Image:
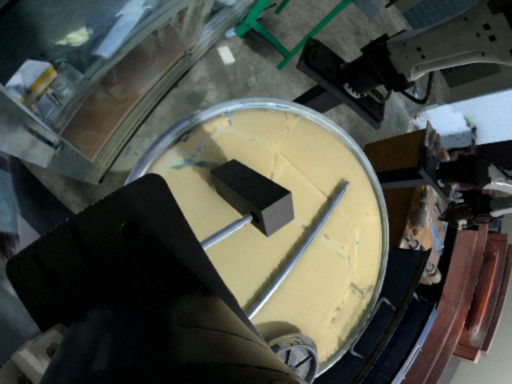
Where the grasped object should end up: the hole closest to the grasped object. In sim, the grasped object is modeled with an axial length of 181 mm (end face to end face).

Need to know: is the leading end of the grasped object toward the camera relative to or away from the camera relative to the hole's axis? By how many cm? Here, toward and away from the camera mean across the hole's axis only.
Can't tell exactly from this view: probably between 0.90 cm toward and 0.10 cm away. A closer look or another angle would help.
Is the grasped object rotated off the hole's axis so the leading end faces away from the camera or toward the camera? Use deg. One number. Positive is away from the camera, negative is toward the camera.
0
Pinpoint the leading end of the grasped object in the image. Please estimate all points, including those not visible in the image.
(250, 216)
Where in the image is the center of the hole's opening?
(254, 217)
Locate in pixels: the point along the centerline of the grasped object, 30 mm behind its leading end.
(217, 236)
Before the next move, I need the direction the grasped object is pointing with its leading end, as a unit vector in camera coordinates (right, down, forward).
[0.79, -0.47, 0.39]
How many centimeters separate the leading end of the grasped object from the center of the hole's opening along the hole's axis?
0.31 cm
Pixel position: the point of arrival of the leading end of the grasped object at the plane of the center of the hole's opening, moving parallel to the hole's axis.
(253, 214)
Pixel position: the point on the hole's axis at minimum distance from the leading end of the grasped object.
(251, 219)
